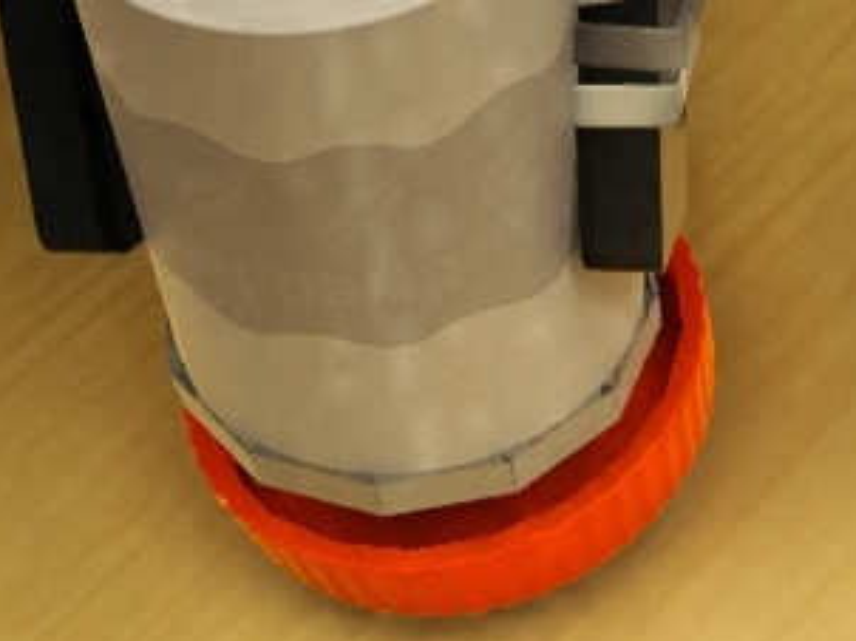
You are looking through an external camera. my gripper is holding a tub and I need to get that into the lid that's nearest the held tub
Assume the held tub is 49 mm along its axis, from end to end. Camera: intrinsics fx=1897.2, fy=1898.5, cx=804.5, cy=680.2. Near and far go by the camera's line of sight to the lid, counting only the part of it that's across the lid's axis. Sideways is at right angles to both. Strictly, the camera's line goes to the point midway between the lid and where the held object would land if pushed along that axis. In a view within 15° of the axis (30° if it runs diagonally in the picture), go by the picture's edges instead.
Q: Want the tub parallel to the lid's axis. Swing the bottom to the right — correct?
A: yes

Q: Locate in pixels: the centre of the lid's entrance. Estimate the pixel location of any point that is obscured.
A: [442, 341]

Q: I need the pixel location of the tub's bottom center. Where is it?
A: [418, 316]

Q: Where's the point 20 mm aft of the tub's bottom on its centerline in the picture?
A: [379, 159]

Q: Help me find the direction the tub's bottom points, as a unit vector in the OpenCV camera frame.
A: [-0.01, 0.50, 0.86]

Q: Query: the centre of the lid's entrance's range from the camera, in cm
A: 18.9 cm

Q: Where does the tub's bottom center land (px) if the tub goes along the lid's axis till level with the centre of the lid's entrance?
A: [433, 347]

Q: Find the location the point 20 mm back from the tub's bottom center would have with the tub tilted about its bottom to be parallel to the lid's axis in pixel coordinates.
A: [348, 167]
